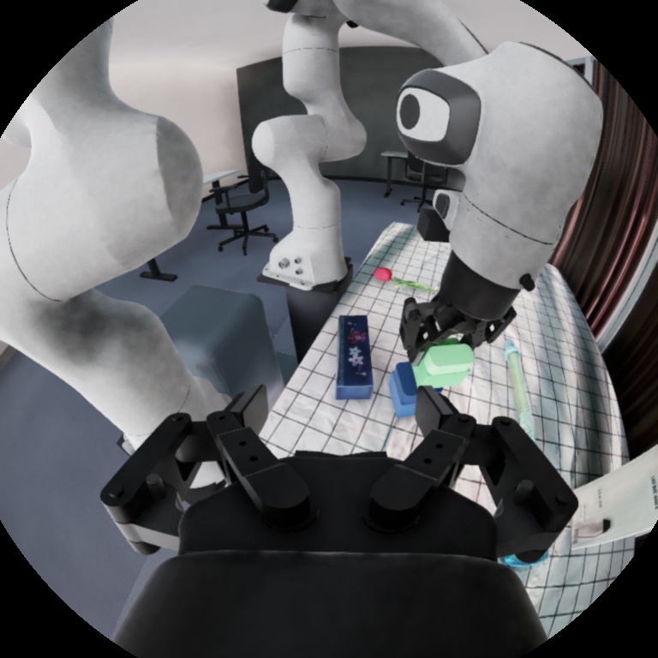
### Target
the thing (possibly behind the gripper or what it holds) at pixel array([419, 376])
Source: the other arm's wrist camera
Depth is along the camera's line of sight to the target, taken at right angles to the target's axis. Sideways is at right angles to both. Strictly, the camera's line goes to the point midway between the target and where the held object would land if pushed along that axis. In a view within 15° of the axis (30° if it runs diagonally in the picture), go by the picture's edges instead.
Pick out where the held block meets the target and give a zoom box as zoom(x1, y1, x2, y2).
zoom(370, 300, 500, 430)
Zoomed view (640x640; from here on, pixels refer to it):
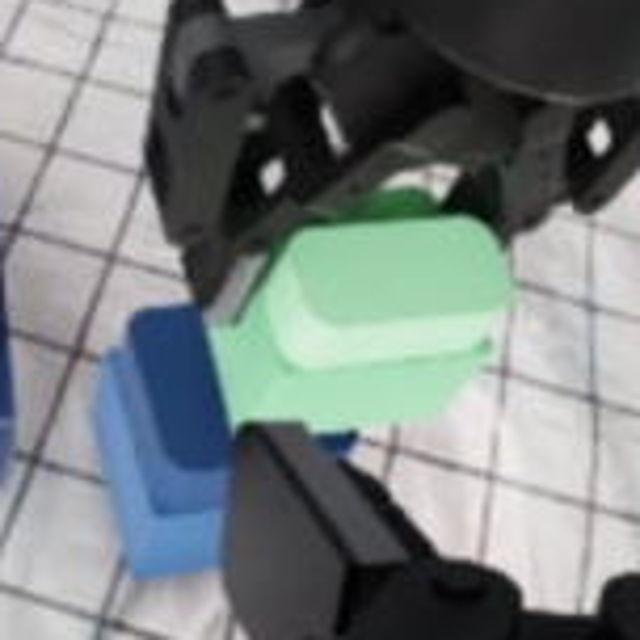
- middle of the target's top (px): (242, 377)
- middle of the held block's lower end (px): (312, 331)
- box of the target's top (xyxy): [119, 288, 368, 478]
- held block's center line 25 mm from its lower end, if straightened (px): (335, 272)
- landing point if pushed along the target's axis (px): (295, 373)
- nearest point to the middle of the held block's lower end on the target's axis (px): (257, 336)
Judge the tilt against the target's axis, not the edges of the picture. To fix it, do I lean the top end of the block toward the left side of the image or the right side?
Left side
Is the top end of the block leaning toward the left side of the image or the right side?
Right side
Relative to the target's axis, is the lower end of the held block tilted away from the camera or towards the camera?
away
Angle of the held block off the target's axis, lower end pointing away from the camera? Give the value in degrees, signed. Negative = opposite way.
7
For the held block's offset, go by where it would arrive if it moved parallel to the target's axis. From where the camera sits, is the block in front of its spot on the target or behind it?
behind
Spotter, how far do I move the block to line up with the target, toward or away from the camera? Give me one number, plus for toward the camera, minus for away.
+8.7 mm
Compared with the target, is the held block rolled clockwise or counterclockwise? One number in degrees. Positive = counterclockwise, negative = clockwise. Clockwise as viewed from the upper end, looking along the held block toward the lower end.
-1
